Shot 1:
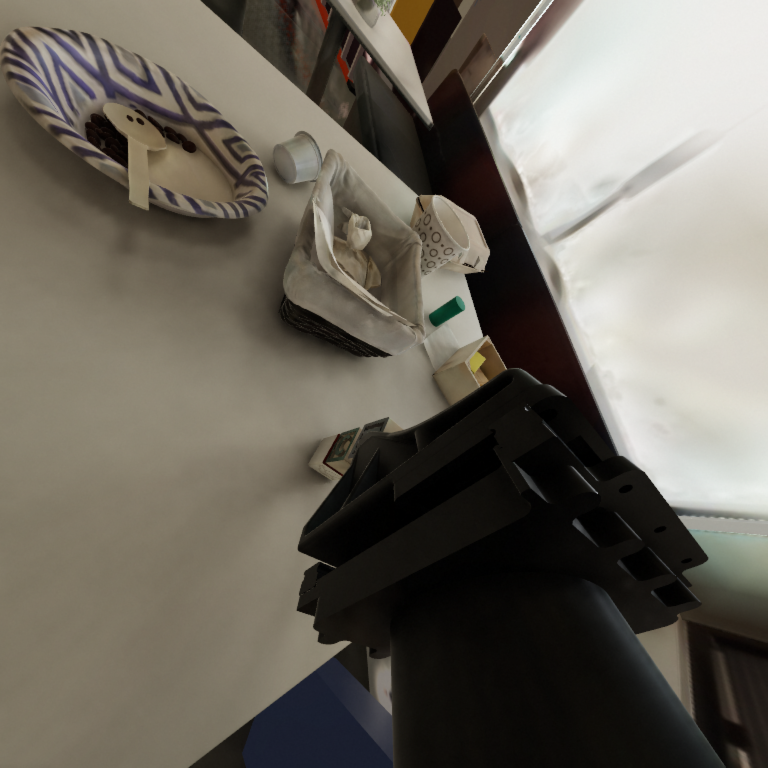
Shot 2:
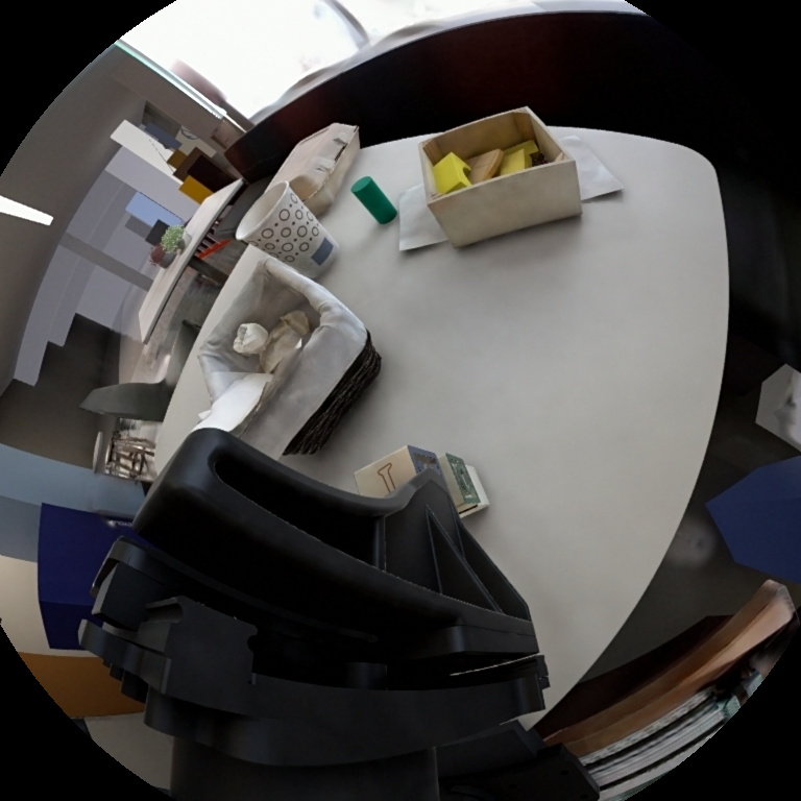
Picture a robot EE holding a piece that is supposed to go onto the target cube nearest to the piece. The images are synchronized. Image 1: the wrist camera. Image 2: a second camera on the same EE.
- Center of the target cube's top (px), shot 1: [365, 453]
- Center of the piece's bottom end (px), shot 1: [371, 451]
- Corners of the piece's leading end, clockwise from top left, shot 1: [364, 424], [391, 446], [378, 480], [347, 458]
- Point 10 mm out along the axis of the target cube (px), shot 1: [373, 451]
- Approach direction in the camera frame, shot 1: [-0.63, 0.31, 0.71]
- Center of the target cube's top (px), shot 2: [430, 488]
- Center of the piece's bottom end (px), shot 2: [420, 492]
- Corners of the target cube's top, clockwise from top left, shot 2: [398, 475], [445, 451], [466, 503], [416, 524]
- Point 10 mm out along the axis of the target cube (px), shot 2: [422, 488]
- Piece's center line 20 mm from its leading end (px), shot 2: [399, 491]
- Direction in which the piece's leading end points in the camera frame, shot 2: [0.52, 0.26, 0.81]
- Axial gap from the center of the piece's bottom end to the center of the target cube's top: 10.4 mm
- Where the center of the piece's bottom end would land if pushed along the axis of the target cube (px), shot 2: [428, 492]
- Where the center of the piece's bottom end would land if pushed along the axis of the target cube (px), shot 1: [363, 453]
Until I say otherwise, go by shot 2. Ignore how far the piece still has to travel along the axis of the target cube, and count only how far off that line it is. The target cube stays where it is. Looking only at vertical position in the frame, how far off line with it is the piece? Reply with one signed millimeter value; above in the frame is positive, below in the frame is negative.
-2.1 mm
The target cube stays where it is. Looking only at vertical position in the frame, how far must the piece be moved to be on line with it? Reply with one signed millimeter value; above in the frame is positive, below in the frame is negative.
+2.1 mm
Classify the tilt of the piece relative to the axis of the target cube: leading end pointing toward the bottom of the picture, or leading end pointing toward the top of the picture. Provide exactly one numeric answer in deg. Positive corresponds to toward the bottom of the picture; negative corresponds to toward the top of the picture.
-1
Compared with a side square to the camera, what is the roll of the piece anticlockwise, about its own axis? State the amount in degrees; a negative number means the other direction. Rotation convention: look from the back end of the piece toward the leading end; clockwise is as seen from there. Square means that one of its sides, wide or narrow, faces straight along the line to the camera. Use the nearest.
24
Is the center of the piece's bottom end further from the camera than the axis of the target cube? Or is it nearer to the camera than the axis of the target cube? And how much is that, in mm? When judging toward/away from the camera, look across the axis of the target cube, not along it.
1.2 mm further
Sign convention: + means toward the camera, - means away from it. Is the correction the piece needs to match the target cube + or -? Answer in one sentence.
The correction is +.
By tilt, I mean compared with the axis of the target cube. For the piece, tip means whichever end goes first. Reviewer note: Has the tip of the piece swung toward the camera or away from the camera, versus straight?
The tip has swung 2° toward the camera.
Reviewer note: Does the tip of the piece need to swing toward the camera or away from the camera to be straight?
The tip needs to swing 2° away from the camera.
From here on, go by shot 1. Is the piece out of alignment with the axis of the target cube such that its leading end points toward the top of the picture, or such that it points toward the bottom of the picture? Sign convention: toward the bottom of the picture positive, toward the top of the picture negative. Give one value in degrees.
1
